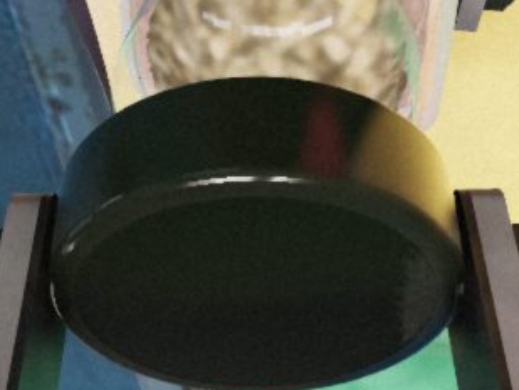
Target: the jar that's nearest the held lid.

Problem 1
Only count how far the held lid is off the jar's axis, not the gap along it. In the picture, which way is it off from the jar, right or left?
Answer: right
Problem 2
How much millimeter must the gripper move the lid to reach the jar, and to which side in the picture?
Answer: 3.8 mm to the left
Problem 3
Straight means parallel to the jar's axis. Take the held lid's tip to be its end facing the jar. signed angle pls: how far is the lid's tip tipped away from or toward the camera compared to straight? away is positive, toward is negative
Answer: -9°
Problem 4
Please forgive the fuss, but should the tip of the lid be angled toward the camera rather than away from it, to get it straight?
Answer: No
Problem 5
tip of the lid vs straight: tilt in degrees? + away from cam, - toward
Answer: -9°
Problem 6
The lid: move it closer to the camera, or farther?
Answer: Farther
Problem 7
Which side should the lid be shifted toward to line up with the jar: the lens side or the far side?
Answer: the far side
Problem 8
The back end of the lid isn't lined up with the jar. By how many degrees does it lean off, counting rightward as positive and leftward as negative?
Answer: +12°
